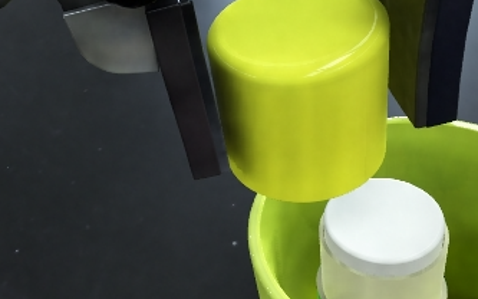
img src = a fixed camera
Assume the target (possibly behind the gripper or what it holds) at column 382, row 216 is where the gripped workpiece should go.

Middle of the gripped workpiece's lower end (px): (303, 145)
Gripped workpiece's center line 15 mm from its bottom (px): (298, 87)
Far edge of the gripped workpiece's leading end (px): (305, 97)
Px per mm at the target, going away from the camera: 3.5
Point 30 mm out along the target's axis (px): (385, 113)
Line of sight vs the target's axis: 41°
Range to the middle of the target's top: 14.7 cm
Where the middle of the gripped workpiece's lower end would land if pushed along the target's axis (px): (309, 222)
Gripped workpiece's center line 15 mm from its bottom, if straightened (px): (298, 87)
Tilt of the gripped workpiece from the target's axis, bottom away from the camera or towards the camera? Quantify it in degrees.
1° away
